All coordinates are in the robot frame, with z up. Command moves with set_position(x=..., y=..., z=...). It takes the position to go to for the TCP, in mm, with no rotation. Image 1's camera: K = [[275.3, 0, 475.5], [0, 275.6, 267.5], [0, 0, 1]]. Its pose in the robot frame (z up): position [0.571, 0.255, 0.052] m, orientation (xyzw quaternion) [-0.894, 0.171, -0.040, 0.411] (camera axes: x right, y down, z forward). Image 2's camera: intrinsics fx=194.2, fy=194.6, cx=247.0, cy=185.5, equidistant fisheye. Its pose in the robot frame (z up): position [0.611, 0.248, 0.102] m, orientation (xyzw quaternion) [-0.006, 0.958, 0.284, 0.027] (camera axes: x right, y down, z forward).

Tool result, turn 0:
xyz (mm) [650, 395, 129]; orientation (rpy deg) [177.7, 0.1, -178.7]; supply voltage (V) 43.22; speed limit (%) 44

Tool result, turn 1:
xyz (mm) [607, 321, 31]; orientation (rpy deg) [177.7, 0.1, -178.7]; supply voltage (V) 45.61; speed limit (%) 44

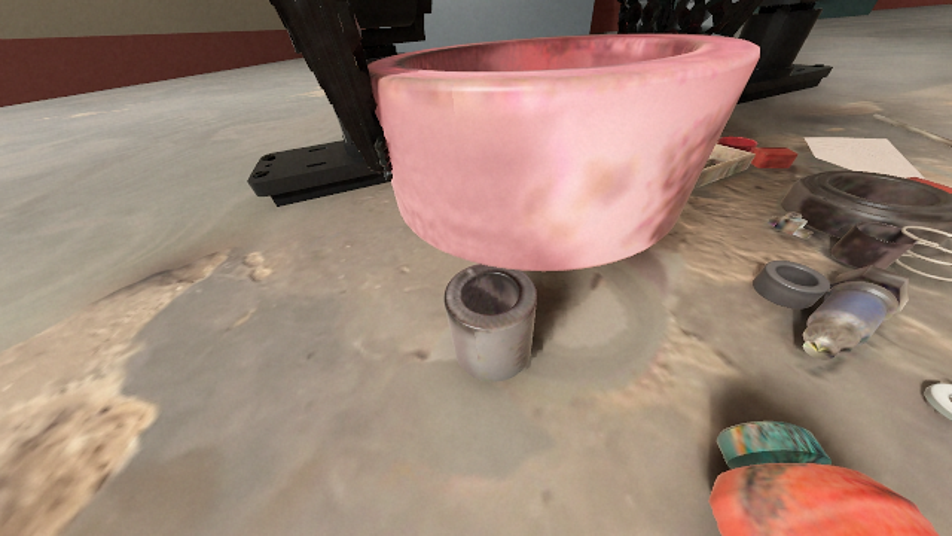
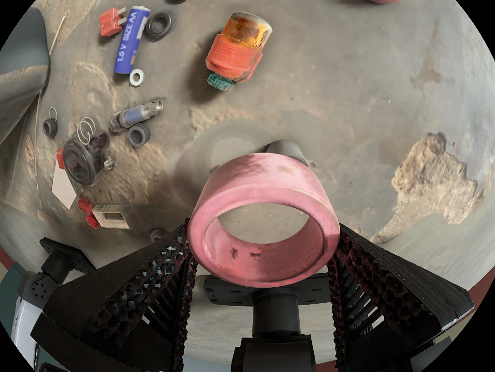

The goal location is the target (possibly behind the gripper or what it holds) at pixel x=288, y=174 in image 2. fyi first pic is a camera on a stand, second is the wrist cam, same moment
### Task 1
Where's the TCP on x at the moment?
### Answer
607
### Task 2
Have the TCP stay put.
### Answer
set_position(x=607, y=321, z=31)
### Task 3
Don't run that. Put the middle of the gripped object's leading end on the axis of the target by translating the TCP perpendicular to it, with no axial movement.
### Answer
set_position(x=591, y=312, z=31)
